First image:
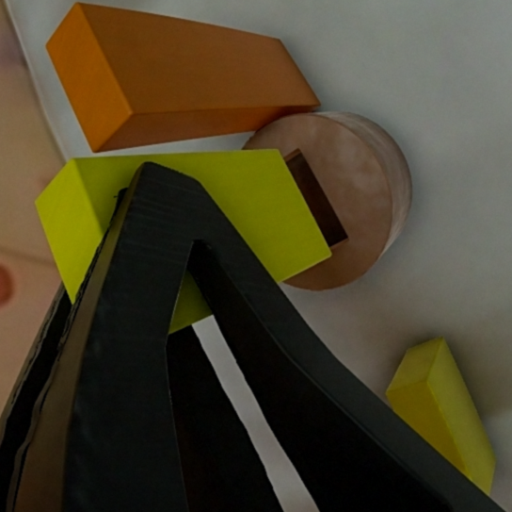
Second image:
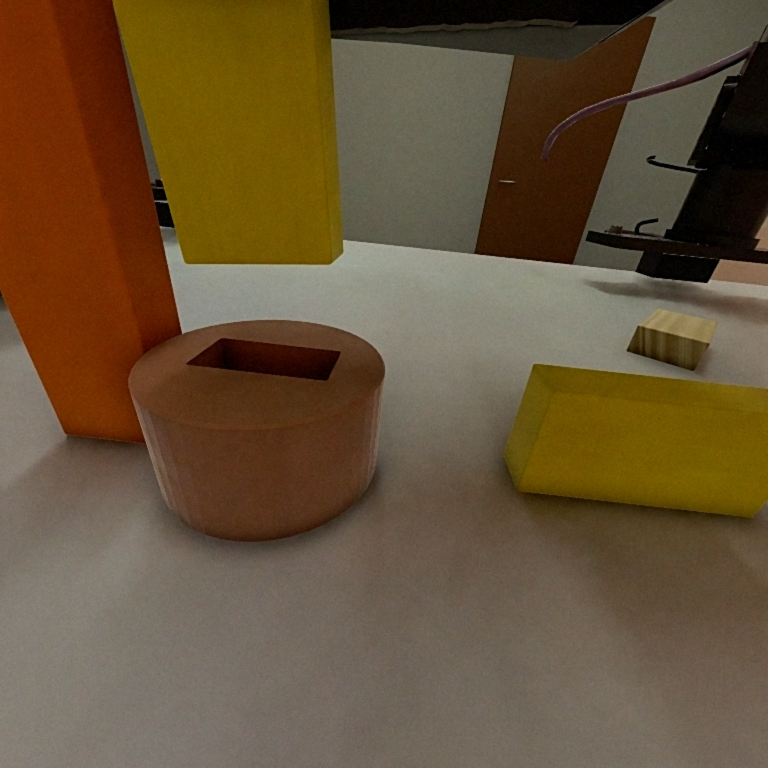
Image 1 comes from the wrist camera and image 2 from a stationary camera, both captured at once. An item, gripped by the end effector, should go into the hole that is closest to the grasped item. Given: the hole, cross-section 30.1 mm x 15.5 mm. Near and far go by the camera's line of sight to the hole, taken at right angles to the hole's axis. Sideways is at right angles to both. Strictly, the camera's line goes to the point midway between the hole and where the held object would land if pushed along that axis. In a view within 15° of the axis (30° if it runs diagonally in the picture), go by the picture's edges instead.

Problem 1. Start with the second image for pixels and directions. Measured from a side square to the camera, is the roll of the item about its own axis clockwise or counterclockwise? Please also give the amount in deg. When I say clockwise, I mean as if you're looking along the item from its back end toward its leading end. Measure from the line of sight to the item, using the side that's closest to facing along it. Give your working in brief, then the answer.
Across its leading end, its midline runs from (202, 258) to (338, 259)
Square to the camera, that would run from (193, 263) to (338, 255)
So it's rolled about 21° clockwise
Answer: Clockwise, 21°
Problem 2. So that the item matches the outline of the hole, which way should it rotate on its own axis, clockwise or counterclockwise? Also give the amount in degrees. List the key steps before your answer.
Across its leading end, its midline runs from (202, 258) to (338, 259)
Matched to the hole, that would run from (203, 258) to (338, 259)
So it's rolled about 1° counterclockwise
Answer: Clockwise, 1°
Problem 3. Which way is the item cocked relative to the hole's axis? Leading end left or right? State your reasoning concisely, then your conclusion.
Leading end at (270, 259)
30 mm back along its center line: (240, 70)
If it were straight, that would be at (257, 71)
The difference has a component of 17.3 px left
At about 6.5 px/mm, that's 17.3 / 6.5 = 2.7 mm
Its back end leans asin(2.7 / 30) = 5° that way, so its leading end points right
Answer: Right
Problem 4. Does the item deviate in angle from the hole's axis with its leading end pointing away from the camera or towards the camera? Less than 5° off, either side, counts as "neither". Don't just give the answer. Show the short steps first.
Leading end at (270, 259)
30 mm back along its center line: (240, 70)
If it were straight, that would be at (257, 71)
The difference has a component of 1.6 px away from the camera
At about 1.61 px/mm, that's 1.6 / 1.61 = 1.0 mm
Its back end leans asin(1.0 / 30) = 2° that way, so its leading end points towards the camera
Answer: neither
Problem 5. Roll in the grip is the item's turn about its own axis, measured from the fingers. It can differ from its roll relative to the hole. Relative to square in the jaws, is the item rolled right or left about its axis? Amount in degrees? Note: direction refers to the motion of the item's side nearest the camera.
Left, 6°
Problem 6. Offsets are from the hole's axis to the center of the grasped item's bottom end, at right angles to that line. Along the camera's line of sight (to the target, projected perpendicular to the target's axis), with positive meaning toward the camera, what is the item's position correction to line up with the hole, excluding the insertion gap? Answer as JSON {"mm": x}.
{"mm": 4.4}
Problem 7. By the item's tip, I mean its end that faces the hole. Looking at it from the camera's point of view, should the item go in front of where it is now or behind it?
front
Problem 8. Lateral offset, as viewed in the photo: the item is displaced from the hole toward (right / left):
Right
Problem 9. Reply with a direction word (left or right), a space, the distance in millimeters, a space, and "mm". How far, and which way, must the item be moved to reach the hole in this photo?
left 1.7 mm
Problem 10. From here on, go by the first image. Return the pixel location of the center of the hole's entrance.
(303, 205)
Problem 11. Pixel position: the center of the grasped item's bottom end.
(283, 213)
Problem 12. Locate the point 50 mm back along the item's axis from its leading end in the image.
(127, 253)
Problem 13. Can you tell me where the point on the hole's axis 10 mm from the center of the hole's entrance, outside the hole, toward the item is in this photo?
(288, 213)
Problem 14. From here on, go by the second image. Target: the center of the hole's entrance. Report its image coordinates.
(269, 357)
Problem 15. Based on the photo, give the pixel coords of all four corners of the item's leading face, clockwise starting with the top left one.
(183, 264), (219, 253), (344, 254), (332, 265)
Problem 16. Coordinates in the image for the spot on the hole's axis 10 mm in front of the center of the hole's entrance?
(265, 314)
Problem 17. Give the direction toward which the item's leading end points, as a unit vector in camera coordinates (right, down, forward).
[0.01, 0.88, 0.48]
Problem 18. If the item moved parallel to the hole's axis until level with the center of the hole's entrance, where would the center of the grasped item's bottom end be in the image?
(276, 349)
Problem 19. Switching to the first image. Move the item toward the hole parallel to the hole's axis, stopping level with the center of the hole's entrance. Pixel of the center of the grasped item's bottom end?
(316, 198)
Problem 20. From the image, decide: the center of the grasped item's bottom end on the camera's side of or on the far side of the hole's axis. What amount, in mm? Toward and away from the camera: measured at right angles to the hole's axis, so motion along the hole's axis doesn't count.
Camera's side, 4.7 mm
